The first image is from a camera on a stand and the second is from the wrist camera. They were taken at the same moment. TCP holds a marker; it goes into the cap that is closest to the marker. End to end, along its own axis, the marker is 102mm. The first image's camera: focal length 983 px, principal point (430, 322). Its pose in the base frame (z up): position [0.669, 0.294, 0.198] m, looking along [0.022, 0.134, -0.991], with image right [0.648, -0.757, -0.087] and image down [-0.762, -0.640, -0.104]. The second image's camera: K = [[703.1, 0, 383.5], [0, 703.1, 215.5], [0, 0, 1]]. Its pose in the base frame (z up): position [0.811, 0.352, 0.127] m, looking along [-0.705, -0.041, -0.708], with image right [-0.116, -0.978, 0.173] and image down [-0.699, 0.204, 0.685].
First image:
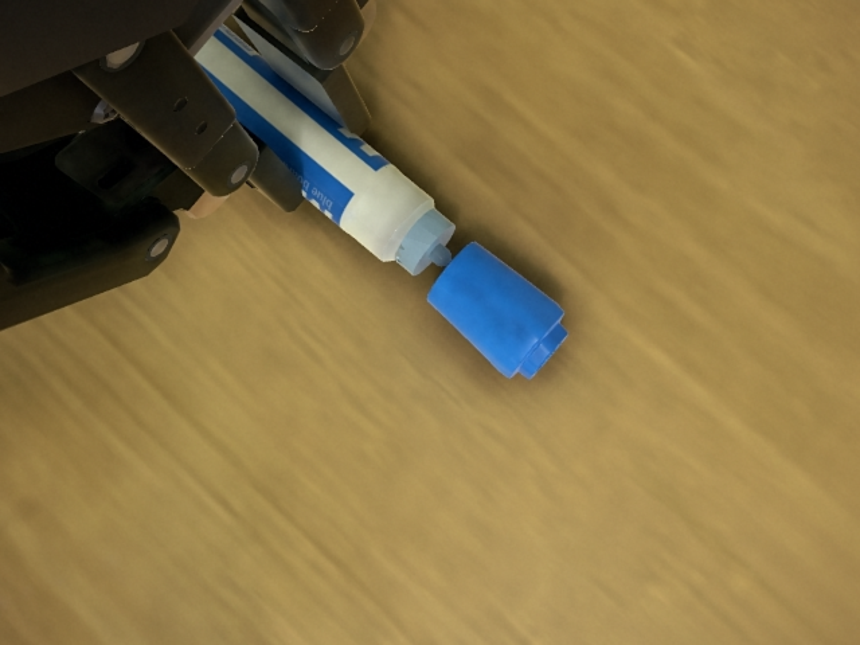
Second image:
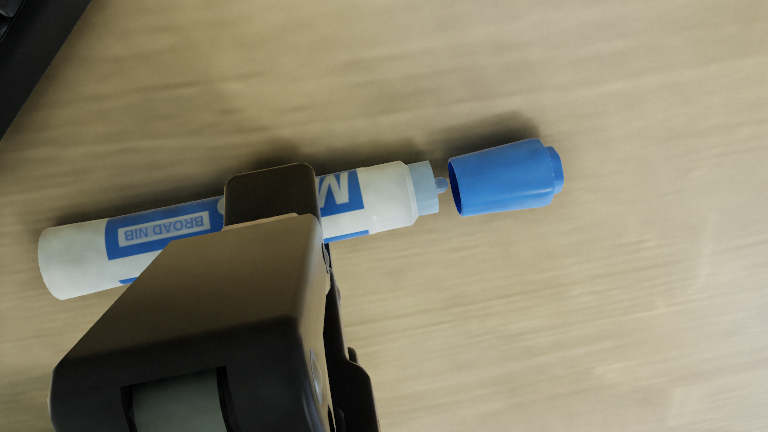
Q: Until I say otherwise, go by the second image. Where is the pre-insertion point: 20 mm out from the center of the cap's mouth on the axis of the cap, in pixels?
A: (379, 203)
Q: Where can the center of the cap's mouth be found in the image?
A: (455, 187)
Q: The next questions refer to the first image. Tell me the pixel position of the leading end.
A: (449, 262)
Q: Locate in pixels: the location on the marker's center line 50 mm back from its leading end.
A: (274, 116)
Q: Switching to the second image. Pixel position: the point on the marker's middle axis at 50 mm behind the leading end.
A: (257, 221)
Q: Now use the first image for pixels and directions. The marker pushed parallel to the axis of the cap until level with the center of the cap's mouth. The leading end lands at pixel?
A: (454, 267)
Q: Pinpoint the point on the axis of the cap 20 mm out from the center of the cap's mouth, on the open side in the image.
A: (378, 210)
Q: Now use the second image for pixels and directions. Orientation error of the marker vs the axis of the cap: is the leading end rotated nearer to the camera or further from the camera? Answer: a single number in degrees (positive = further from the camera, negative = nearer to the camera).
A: 0
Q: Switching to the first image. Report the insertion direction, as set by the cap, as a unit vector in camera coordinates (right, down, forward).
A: [0.76, 0.64, -0.13]
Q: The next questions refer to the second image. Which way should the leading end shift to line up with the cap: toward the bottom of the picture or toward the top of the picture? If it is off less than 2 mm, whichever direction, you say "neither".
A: neither
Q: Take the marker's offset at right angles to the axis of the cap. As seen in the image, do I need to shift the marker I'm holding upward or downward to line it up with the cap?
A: downward
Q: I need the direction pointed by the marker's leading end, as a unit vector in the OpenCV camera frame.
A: [0.98, -0.20, 0.04]
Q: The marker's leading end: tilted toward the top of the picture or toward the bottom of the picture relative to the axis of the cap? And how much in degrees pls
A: 0°
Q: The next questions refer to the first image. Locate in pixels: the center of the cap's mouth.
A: (450, 270)
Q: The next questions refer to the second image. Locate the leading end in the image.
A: (448, 183)
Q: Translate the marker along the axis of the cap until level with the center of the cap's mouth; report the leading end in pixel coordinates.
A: (453, 182)
